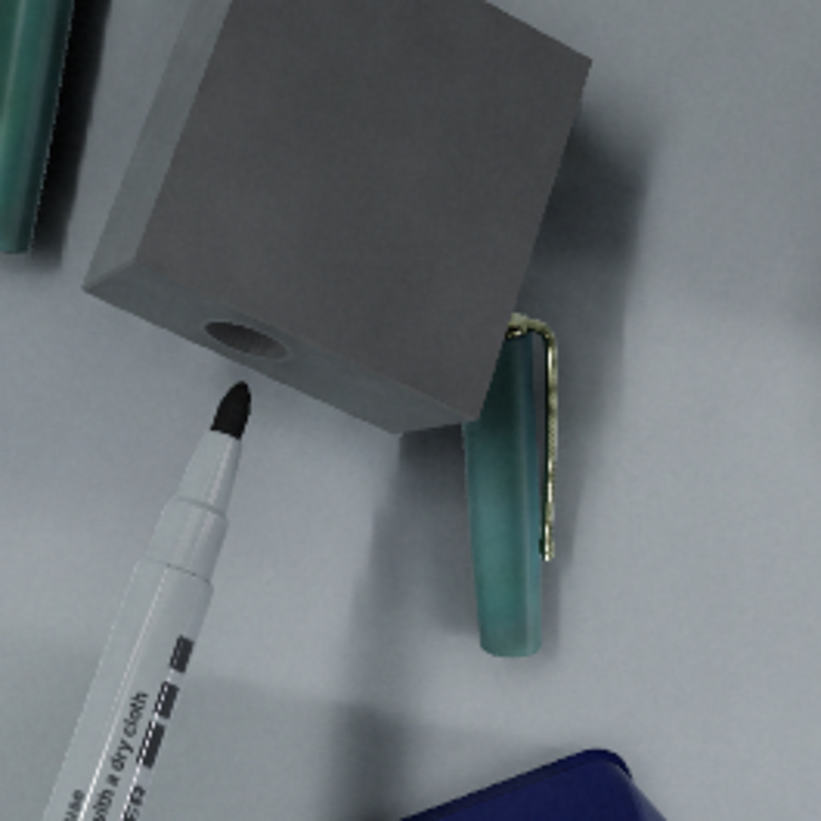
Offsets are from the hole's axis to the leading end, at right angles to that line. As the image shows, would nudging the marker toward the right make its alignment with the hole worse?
Yes

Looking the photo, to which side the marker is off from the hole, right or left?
Right
